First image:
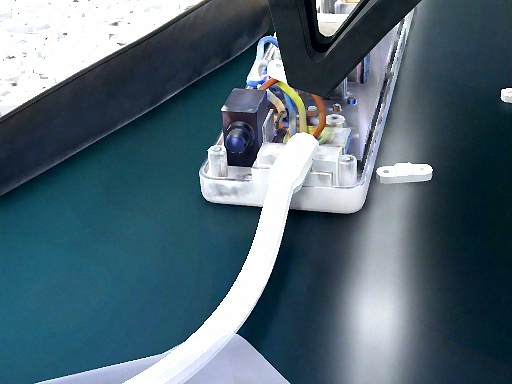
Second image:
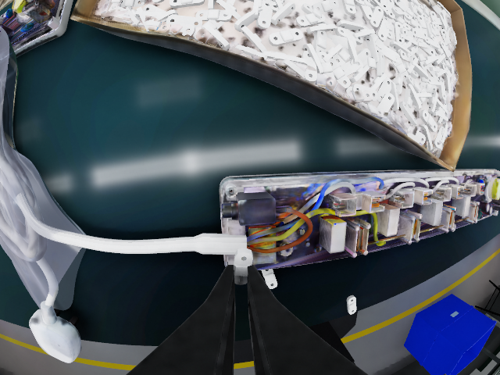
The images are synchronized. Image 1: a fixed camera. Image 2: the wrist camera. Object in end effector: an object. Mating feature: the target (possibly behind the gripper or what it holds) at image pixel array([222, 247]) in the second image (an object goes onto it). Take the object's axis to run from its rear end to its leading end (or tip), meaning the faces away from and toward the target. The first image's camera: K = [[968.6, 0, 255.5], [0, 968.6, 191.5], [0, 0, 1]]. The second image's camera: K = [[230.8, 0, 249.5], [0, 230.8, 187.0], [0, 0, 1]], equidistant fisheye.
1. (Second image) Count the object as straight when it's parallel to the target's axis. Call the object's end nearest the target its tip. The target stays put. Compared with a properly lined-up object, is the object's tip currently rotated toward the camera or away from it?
The tip is rotated 16° toward the camera.
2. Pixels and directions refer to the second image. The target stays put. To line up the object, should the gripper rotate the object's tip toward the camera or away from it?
Rotate the tip 16° away from the camera.
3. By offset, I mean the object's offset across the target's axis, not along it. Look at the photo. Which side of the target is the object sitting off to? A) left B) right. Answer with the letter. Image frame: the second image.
B
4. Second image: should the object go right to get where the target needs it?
no
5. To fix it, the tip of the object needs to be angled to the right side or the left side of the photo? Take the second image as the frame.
It needs to be angled to the left side.
